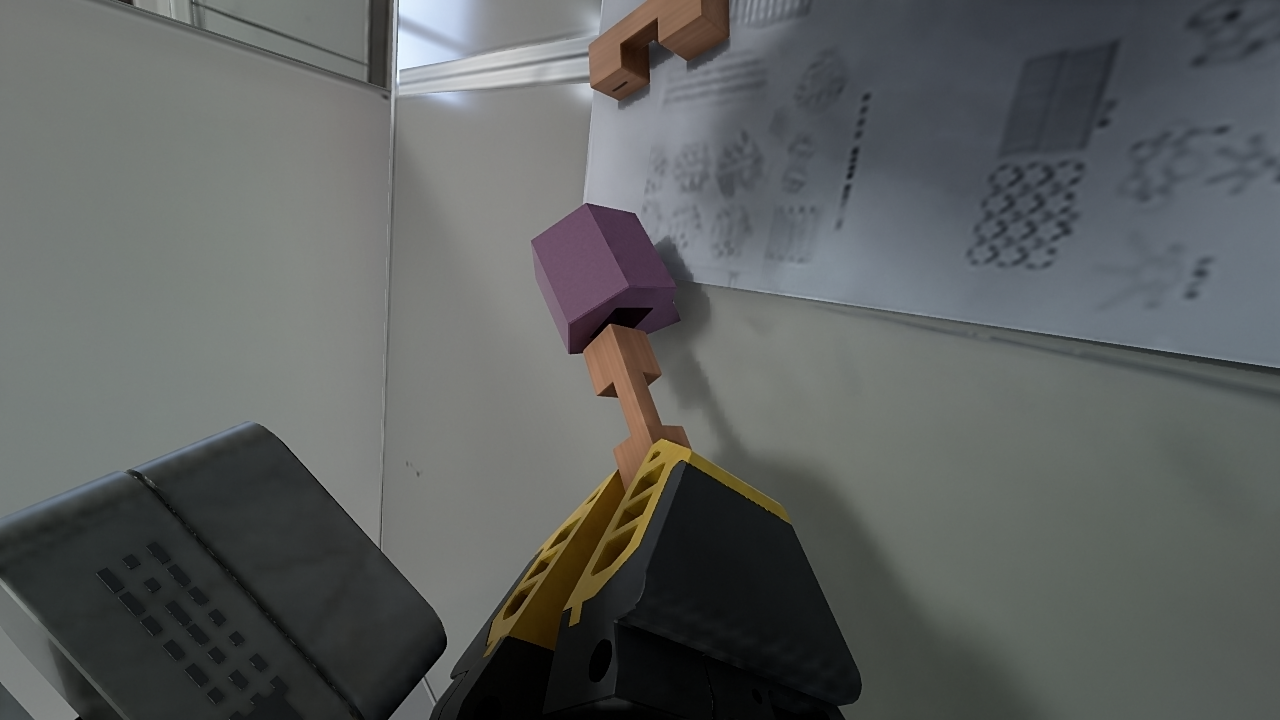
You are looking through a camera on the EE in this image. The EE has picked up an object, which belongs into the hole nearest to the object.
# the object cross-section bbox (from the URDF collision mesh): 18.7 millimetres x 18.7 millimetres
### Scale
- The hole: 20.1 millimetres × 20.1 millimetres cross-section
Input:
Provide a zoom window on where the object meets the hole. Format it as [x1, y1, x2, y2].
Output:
[520, 260, 770, 510]
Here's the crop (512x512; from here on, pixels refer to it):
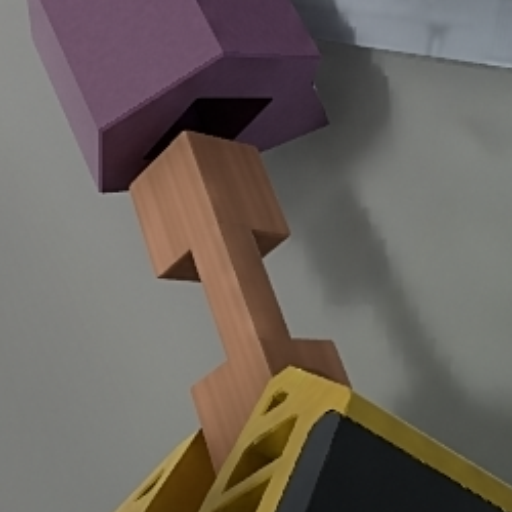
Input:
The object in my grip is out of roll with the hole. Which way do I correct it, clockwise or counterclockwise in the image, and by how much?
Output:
Counterclockwise, by 5°.
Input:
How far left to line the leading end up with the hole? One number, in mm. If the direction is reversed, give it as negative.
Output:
-5.7
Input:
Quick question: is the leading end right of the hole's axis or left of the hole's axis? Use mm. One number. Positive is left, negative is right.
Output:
5.7
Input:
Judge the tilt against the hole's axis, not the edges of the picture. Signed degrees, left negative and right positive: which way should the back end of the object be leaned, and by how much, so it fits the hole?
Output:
+5°
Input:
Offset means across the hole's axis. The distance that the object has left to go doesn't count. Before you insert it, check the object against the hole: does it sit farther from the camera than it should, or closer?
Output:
Farther
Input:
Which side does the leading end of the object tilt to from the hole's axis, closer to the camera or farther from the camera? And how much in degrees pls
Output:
9° farther
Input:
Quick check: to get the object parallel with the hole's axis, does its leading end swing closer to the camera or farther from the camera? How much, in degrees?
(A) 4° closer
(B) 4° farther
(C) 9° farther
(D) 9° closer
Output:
D
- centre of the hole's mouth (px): (208, 128)
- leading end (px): (192, 165)
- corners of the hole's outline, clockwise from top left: (197, 97), (275, 97), (217, 155), (140, 160)
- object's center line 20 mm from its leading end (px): (223, 254)
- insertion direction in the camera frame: [-0.42, -0.85, 0.32]
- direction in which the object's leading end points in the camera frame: [-0.31, -0.83, 0.47]
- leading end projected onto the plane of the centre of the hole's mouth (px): (183, 145)
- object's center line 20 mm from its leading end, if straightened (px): (236, 256)
